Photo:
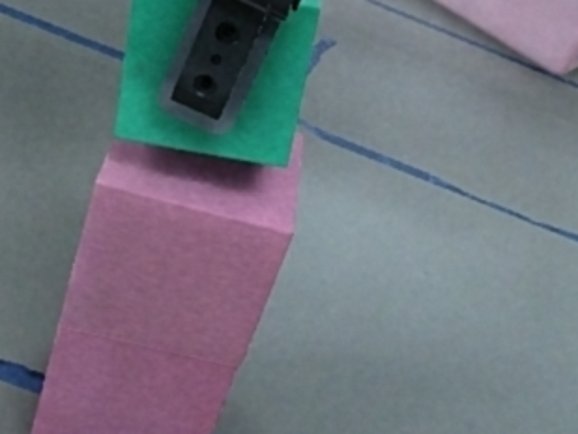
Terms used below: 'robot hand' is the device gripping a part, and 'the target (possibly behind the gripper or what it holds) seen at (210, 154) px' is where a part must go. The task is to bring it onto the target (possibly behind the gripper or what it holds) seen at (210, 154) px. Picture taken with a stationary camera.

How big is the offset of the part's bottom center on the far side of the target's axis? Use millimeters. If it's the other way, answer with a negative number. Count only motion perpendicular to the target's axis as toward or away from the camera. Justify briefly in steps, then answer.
Bottom at (211, 123), target at (210, 154)
Gap along the axis ≈ 10.8 mm
Pushed straight on, it lands at (202, 151)
Its miss has a component of 0.7 px away from the camera
Scale that way ≈ 1.76 px/mm
Offset = 0.7 / 1.76 = 0.4 mm
=> 0.4

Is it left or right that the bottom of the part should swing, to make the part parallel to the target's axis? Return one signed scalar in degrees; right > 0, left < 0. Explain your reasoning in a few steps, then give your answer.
Bottom at (211, 123)
10 mm back along its center line: (216, 93)
If it were straight, that would be at (219, 96)
The difference has a component of 4.1 px left
At about 3.32 px/mm, that's 4.1 / 3.32 = 1.2 mm
Its rear end leans asin(1.2 / 10) = 7° that way, so its bottom points right
=> -7

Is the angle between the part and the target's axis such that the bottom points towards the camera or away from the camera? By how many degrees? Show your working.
Bottom at (211, 123)
10 mm back along its center line: (216, 93)
If it were straight, that would be at (219, 96)
The difference has a component of 2.5 px away from the camera
At about 1.64 px/mm, that's 2.5 / 1.64 = 1.5 mm
Its rear end leans asin(1.5 / 10) = 9° that way, so its bottom points towards the camera
=> 9 degrees towards

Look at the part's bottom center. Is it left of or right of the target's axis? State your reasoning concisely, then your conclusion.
Bottom at (211, 123), target at (210, 154)
Gap along the axis ≈ 10.8 mm
Pushed straight on, it lands at (202, 151)
Its miss has a component of 9.2 px left
Scale that way ≈ 3.21 px/mm
Offset = 9.2 / 3.21 = 2.9 mm
=> left

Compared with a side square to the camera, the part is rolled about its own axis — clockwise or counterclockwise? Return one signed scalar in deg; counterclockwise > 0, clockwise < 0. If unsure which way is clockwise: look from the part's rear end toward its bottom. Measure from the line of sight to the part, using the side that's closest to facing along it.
-3

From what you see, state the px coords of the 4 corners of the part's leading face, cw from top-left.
(143, 82), (292, 110), (287, 169), (112, 138)

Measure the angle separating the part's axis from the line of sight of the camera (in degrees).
67

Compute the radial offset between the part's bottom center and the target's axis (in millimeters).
2.9
